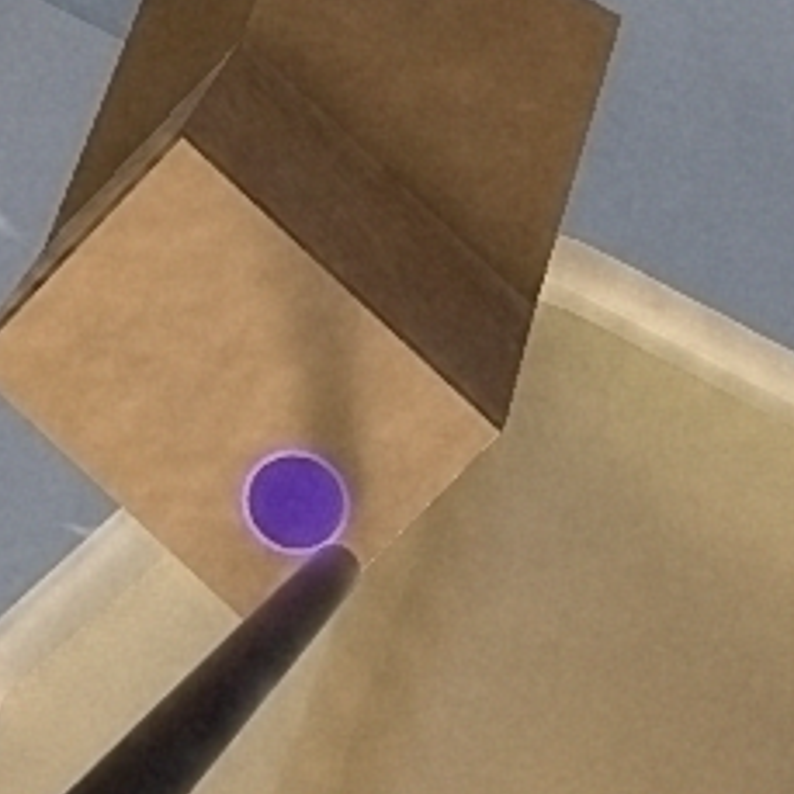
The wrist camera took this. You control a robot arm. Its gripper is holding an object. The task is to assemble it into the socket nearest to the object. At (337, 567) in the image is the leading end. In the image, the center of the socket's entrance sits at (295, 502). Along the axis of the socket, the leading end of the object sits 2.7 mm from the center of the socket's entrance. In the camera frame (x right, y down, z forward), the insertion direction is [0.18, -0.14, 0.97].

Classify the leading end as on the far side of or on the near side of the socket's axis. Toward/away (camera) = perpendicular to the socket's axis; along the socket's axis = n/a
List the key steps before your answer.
Leading end at (337, 567), socket at (295, 502)
Gap along the axis ≈ 2.7 mm
Pushed straight in, it lands at (342, 553)
Its miss has a component of 30.2 px to the far side
Scale that way ≈ 13.63 px/mm
Offset = 30.2 / 13.63 = 2.2 mm
Answer: Far side

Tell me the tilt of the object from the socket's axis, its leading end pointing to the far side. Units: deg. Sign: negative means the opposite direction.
4
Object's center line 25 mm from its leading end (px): (250, 662)
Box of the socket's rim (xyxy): [247, 455, 343, 548]
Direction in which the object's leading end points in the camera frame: [0.28, -0.03, 0.96]
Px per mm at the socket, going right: 14.5
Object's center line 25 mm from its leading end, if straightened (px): (288, 706)
